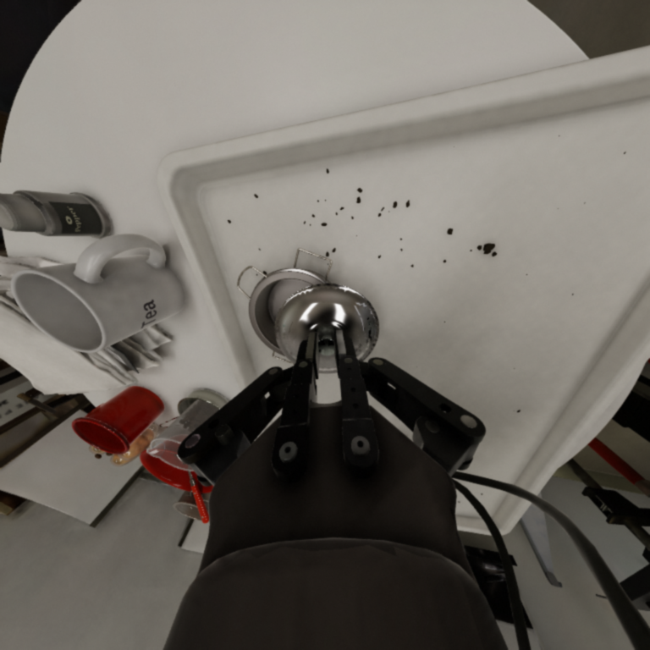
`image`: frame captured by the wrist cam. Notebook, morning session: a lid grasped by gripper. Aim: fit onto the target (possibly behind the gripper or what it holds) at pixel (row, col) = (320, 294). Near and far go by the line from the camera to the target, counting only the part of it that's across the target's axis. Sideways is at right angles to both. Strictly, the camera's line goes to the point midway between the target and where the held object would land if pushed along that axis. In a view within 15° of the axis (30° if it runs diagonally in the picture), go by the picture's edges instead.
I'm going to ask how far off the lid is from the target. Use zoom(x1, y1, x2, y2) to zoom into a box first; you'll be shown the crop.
zoom(190, 200, 460, 470)
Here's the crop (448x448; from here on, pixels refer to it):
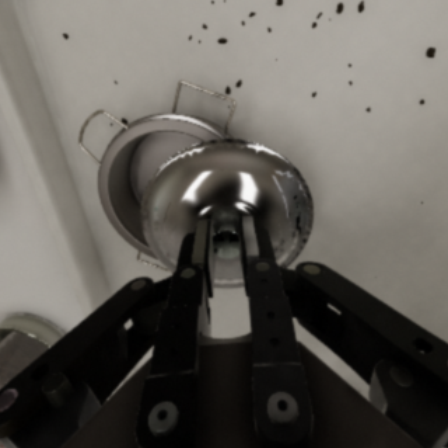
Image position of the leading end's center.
(227, 222)
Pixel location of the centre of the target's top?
(173, 200)
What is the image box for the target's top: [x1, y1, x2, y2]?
[97, 118, 254, 265]
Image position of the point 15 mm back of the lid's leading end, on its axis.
(227, 237)
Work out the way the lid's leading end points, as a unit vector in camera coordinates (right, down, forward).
[0.00, -0.48, 0.88]
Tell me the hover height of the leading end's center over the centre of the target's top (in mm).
15.0 mm
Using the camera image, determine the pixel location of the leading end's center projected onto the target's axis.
(166, 211)
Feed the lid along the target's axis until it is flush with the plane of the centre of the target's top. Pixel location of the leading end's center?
(230, 210)
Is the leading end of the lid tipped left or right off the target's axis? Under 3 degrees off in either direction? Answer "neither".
left
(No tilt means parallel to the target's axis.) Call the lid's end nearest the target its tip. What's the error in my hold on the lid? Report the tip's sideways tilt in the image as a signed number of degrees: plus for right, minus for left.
-8°
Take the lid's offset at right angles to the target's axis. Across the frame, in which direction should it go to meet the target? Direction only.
left
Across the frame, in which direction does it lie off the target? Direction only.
right
